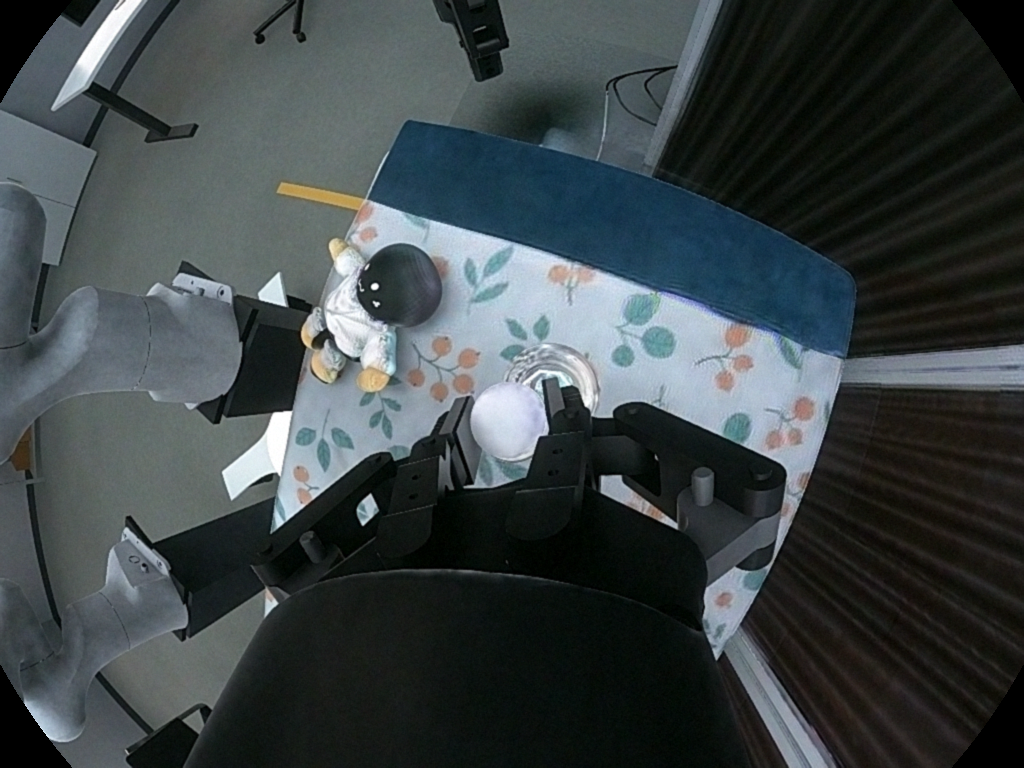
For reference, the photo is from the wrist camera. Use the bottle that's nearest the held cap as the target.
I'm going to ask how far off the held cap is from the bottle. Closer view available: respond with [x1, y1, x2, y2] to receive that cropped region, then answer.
[420, 320, 620, 520]
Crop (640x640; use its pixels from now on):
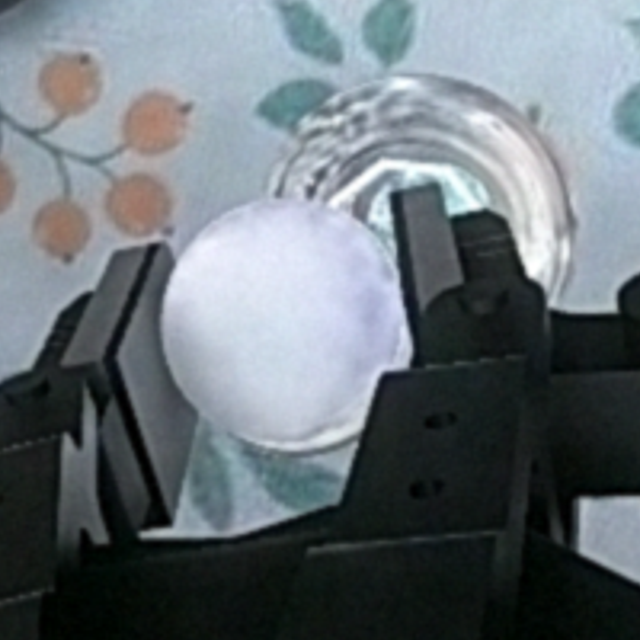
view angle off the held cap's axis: 13°
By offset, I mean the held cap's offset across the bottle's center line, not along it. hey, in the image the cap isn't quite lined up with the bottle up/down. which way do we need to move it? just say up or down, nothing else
up
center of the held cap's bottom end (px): (300,336)
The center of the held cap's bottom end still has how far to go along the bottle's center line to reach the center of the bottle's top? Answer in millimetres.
Can't tell exactly when looking along the axis: probably 8 to 28 mm. A look from the side would help.
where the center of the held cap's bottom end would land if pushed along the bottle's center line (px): (318,319)
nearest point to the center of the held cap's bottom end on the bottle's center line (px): (399,251)
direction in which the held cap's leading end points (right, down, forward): [0.17, 0.26, 0.95]
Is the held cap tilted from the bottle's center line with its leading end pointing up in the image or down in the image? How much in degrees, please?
down, 15°
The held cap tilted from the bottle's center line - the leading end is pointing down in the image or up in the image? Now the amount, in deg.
down, 15°
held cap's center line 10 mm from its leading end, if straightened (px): (290,345)
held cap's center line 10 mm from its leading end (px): (286,323)
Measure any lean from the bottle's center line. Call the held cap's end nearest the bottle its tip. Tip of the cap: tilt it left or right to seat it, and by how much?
Left by 3°
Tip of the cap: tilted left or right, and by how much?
Right by 3°
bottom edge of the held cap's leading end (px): (294,458)
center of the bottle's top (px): (405,244)
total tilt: 16°
